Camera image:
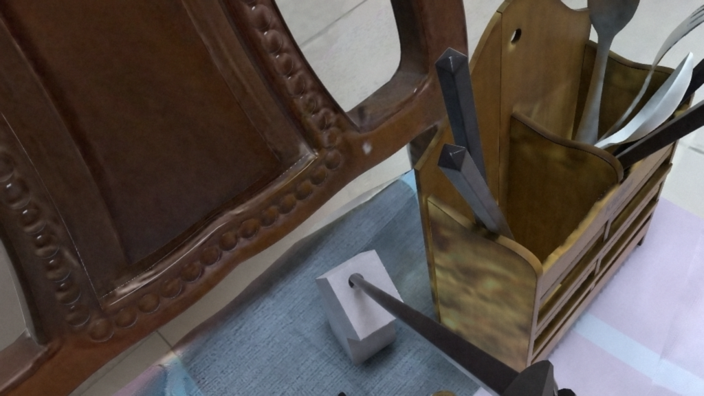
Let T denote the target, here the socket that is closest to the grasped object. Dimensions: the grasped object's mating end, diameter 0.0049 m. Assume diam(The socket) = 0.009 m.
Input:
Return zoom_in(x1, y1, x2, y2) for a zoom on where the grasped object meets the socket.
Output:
zoom_in(290, 230, 390, 330)
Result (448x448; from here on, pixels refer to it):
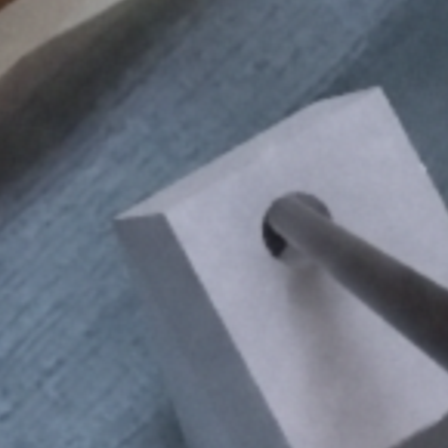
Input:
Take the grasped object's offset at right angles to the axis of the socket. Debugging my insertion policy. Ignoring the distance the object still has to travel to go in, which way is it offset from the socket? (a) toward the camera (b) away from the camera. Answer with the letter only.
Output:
a
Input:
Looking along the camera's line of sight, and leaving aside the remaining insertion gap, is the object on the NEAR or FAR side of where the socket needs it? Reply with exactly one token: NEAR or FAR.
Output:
NEAR
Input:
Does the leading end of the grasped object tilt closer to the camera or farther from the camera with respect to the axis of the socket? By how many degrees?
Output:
5.8° farther
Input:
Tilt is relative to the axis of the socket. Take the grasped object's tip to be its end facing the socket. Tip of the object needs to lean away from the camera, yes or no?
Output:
No
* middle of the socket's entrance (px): (298, 229)
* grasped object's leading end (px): (284, 214)
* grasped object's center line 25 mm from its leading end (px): (323, 241)
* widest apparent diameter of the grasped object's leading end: 38 px
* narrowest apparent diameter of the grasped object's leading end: 36 px
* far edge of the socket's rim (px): (334, 225)
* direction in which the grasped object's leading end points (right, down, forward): [-0.17, 0.01, 0.98]
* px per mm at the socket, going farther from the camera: 7.9
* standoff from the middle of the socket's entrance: 0.9 mm
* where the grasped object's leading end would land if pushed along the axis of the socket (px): (282, 214)
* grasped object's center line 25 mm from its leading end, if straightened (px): (342, 207)
